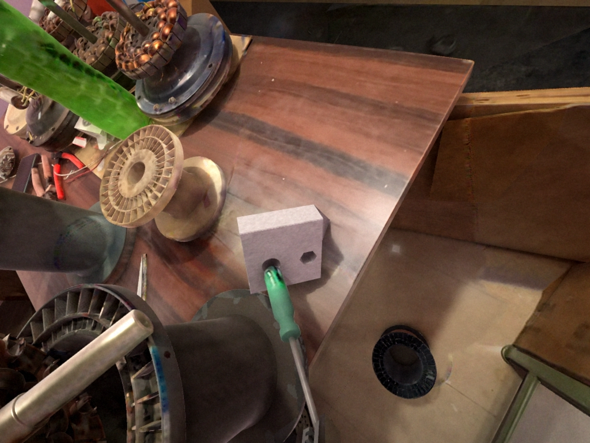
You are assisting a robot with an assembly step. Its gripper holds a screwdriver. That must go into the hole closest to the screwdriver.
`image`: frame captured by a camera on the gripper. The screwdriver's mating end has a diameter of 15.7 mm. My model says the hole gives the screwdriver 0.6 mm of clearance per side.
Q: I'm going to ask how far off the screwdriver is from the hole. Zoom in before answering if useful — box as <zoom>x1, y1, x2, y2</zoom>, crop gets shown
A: <zoom>230, 230, 330, 330</zoom>
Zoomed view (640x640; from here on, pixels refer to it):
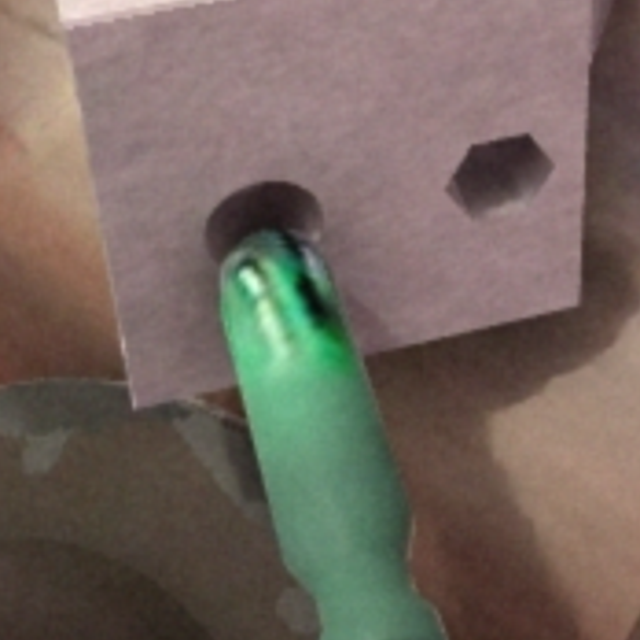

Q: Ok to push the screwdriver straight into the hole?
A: No. Shift the screwdriver 0.6 mm right and 3.0 mm toward the camera. Then push it straight in.
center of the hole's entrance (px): [264, 228]
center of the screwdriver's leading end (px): [267, 256]
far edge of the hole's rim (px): [276, 270]
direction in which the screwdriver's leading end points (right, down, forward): [-0.28, -0.52, 0.81]
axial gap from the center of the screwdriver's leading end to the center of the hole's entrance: 2.3 mm
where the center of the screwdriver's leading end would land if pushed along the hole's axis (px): [264, 245]
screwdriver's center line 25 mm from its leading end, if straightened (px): [306, 395]
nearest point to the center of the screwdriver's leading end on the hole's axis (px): [267, 240]
